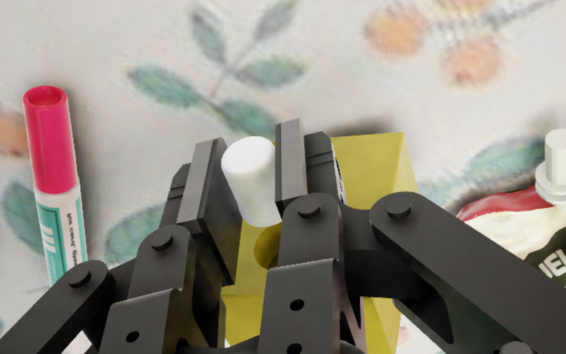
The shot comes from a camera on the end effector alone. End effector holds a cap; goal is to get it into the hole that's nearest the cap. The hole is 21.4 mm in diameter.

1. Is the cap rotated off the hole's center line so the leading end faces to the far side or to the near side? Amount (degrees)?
3 degrees to the far side

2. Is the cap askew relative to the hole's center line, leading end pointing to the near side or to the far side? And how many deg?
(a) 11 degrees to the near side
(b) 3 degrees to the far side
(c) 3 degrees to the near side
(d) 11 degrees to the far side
b

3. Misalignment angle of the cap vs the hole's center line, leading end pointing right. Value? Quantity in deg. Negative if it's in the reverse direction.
0

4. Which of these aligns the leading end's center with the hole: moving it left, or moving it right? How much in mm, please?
0.1 mm left

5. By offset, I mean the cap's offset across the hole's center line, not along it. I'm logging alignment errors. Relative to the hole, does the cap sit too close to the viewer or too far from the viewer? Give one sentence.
It sits too close to the viewer.

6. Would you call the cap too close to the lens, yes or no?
Yes

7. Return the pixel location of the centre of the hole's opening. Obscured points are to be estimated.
[287, 243]

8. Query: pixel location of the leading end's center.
[269, 204]

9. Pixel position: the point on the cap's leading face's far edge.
[260, 185]

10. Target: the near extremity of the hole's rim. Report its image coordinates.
[298, 267]

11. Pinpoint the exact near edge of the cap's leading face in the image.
[278, 223]

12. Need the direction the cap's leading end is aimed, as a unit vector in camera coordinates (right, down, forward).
[0.28, 0.68, 0.67]

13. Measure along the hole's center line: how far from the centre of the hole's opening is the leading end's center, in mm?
20.2 mm

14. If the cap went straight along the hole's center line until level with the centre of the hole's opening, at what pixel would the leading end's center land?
[291, 250]

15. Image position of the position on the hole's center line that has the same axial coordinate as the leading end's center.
[265, 196]

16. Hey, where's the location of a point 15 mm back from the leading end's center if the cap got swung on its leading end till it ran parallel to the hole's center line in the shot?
[251, 164]

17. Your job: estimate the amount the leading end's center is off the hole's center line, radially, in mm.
3.6
